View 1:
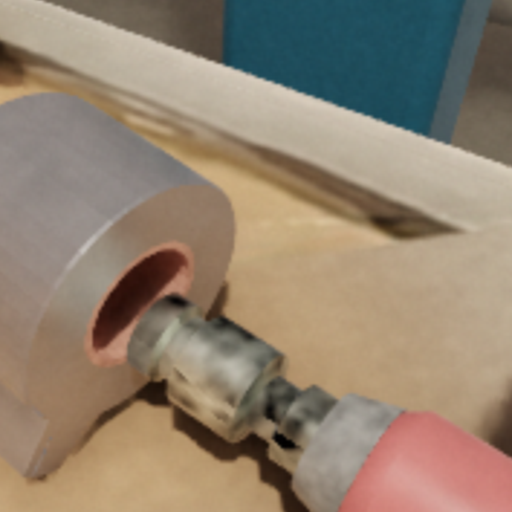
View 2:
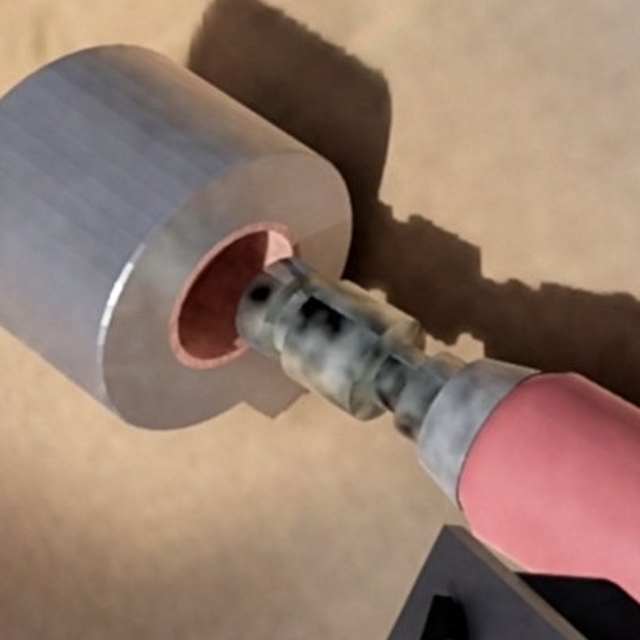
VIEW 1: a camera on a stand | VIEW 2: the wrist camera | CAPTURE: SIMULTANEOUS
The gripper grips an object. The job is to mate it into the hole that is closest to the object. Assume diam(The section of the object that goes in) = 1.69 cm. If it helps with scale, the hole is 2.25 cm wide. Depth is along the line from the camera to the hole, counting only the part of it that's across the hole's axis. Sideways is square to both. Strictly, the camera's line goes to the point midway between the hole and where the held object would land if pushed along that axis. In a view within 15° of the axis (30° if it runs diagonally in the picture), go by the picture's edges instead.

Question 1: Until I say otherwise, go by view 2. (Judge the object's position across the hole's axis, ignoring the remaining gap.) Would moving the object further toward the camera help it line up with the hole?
Yes
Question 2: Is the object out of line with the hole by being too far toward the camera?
No
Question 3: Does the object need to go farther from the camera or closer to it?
Closer to the camera, by 4 mm.
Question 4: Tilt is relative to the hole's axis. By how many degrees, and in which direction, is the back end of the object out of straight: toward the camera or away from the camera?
2°, toward the camera
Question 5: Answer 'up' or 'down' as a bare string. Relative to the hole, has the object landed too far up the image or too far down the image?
up
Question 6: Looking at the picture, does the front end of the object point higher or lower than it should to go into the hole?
lower
